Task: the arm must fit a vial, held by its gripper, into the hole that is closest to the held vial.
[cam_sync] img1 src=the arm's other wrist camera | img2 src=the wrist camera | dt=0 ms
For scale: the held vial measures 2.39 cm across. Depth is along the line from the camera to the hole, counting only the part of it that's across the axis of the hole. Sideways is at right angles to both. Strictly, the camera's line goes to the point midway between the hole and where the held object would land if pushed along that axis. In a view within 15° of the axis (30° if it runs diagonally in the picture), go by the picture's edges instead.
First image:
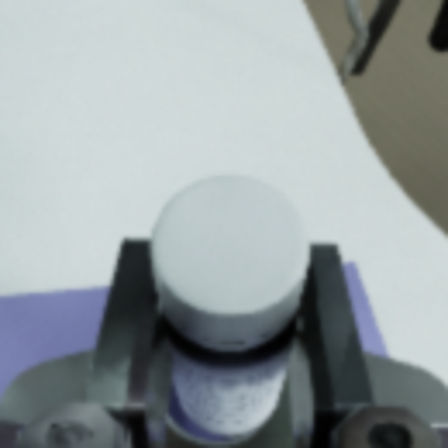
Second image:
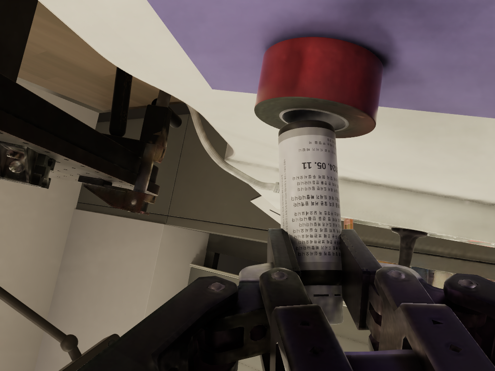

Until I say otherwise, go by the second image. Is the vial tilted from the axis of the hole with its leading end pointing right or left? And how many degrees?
left, 11°

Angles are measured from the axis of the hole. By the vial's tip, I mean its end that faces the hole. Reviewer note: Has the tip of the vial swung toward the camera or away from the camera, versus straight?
The tip has swung 5° away from the camera.

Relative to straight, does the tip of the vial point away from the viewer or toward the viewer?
away
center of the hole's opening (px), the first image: (213, 388)
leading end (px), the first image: (228, 389)
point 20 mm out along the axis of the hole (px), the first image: (229, 356)
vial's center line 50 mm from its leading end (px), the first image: (229, 316)
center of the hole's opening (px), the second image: (313, 120)
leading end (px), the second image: (306, 129)
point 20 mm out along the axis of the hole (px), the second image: (306, 166)
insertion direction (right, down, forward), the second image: [0.18, -0.98, 0.13]
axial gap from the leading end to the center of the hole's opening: 5 mm
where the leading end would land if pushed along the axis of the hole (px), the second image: (307, 118)
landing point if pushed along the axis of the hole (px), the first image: (224, 396)
